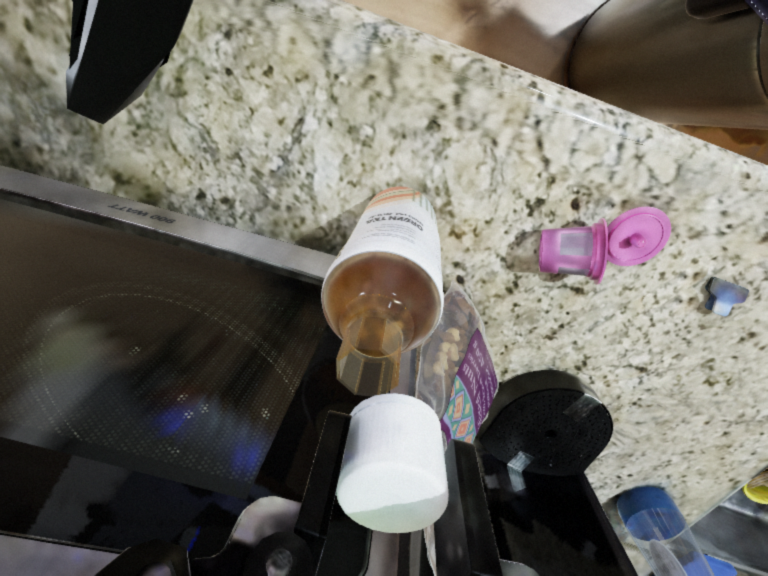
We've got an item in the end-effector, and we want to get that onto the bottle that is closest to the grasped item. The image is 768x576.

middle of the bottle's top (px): (367, 372)
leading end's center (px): (393, 428)
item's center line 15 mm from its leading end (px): (390, 469)
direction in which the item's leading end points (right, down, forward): [0.09, -0.46, 0.89]
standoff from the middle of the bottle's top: 0.0226 m
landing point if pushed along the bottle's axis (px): (397, 381)
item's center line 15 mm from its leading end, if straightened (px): (389, 469)
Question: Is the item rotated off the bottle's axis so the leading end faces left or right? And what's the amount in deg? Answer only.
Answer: 0°
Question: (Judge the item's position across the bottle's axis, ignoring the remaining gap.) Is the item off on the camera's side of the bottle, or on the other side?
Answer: the other side
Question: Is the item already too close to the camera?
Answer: No
